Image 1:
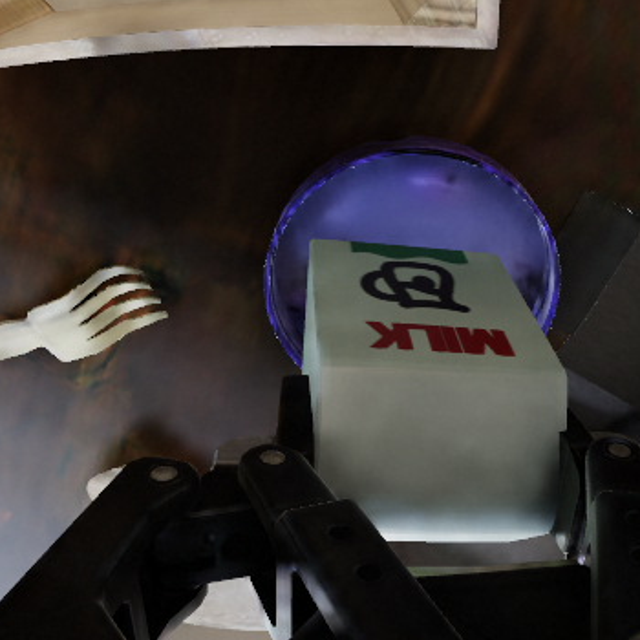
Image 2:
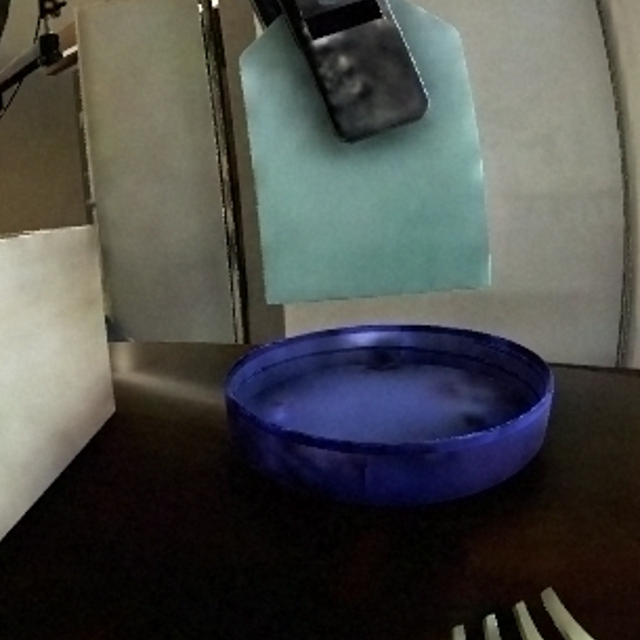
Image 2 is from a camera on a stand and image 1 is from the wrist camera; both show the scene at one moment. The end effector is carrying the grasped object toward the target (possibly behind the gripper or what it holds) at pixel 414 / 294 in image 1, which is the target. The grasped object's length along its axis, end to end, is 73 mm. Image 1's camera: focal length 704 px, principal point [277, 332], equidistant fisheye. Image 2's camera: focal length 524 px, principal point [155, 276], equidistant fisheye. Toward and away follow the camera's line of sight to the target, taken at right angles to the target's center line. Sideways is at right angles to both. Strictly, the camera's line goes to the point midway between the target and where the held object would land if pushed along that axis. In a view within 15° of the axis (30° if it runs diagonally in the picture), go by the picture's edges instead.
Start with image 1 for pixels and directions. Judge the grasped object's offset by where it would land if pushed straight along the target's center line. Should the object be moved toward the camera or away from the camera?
away from the camera
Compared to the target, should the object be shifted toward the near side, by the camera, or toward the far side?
Toward the far side, 6.4 mm.
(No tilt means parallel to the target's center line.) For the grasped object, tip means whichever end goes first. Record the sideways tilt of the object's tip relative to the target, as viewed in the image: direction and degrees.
Left, 4°
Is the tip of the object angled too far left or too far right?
Too far left
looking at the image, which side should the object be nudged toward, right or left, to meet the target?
right
